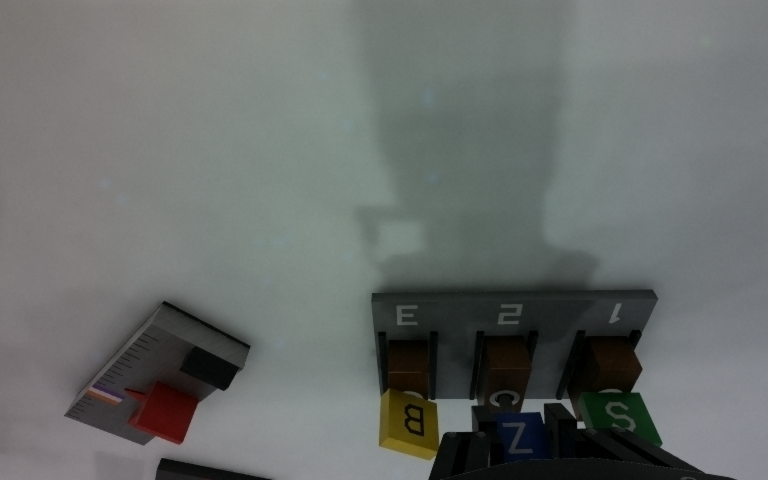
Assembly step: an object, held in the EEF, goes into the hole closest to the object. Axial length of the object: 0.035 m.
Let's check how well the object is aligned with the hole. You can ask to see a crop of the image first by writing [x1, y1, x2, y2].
[460, 370, 560, 470]
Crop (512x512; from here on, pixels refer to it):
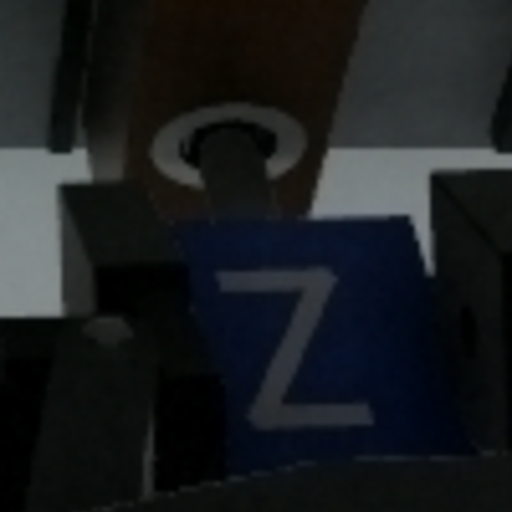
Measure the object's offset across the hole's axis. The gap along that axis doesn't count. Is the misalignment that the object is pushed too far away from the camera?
No
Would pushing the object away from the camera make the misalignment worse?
No
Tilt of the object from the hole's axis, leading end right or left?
Left
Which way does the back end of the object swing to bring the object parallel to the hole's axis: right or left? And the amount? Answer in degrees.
Left, 3°
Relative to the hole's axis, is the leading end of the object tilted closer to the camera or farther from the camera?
Farther
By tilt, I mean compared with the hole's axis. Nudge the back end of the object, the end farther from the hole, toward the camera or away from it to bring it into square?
Away from it
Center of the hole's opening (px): [228, 147]
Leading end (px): [225, 141]
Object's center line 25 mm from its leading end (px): [292, 400]
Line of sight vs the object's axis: 55°
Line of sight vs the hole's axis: 59°
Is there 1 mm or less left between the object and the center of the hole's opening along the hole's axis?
Yes
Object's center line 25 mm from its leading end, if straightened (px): [278, 413]
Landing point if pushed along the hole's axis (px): [224, 135]
